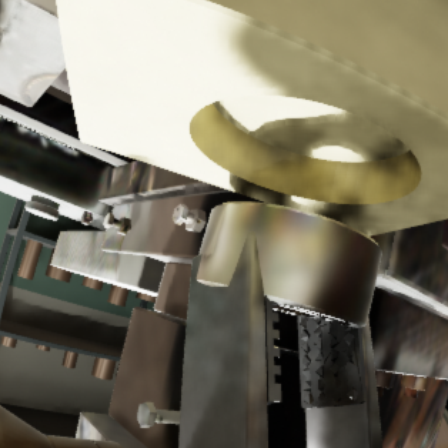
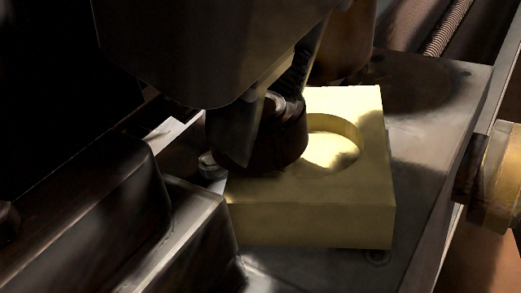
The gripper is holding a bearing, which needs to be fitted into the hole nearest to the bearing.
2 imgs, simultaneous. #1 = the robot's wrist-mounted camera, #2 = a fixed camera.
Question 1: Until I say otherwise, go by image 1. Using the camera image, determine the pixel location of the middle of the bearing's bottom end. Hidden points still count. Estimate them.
[296, 232]

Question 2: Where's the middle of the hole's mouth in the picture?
[303, 160]

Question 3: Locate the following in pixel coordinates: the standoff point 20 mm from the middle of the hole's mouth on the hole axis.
[283, 243]

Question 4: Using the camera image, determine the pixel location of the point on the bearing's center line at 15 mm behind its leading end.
[283, 283]

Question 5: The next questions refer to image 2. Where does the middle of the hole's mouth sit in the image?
[312, 142]

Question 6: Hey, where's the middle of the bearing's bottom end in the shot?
[259, 142]

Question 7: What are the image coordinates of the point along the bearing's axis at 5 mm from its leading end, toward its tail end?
[258, 134]

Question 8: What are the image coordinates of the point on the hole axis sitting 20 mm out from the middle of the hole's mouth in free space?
[310, 111]

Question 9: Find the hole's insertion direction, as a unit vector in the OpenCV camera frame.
[0.12, 0.77, 0.63]

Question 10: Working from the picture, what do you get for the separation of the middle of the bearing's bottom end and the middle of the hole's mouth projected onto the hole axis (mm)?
10

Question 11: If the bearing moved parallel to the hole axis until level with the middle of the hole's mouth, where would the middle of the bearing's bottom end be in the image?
[261, 157]

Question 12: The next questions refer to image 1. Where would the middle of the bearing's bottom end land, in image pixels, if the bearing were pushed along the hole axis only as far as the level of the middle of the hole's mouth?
[304, 199]

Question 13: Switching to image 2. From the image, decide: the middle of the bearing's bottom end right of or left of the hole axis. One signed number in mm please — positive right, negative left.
-27

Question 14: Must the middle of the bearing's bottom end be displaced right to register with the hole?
Yes

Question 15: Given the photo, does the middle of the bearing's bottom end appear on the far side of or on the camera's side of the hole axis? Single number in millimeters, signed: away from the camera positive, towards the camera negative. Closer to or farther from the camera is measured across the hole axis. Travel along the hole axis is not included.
-8

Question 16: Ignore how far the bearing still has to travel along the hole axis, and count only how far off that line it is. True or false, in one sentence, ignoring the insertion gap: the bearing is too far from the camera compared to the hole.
False, it is not too far from the camera.
